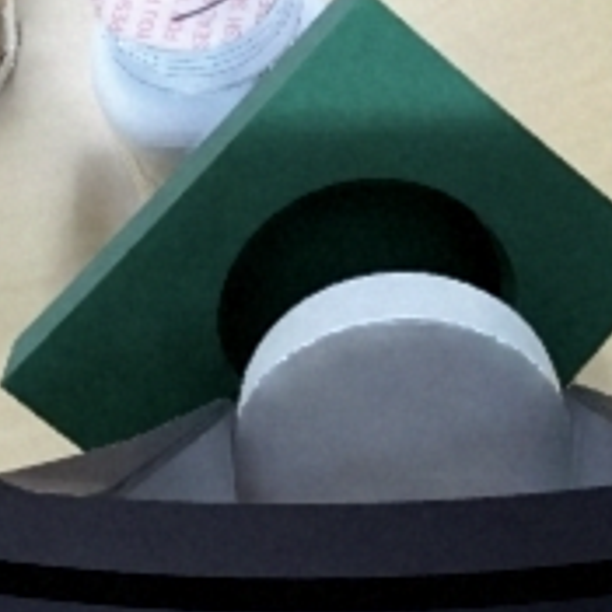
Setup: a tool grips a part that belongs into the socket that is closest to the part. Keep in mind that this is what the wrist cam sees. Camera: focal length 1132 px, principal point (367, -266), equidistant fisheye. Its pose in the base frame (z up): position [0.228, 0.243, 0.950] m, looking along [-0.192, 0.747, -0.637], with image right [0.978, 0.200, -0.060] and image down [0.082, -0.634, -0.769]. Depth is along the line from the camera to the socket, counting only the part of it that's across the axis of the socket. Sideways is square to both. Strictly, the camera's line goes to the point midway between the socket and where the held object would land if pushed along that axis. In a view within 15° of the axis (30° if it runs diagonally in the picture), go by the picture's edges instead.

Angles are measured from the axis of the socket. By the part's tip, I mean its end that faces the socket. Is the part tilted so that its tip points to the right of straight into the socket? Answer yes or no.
yes
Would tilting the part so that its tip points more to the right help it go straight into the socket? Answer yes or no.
no
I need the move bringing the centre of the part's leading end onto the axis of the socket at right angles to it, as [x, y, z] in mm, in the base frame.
[-2.2, 6.4, 6.1]
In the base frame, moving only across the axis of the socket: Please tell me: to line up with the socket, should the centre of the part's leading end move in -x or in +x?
-x
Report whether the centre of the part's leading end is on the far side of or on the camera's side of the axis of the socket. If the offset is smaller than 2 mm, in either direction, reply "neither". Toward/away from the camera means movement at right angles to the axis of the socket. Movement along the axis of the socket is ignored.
Far side
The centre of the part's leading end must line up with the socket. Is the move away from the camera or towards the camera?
Towards
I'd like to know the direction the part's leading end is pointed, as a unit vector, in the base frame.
[-0.18, 0.65, -0.74]
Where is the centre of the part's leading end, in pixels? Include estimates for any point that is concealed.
(399, 413)
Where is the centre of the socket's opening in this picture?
(371, 322)
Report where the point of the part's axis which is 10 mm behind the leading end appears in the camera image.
(402, 445)
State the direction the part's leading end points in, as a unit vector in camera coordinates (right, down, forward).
[0.00, 0.14, 0.99]
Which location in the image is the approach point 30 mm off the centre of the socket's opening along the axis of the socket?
(414, 398)
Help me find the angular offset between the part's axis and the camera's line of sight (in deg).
27 degrees
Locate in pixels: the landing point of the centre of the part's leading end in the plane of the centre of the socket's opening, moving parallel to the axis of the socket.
(379, 374)
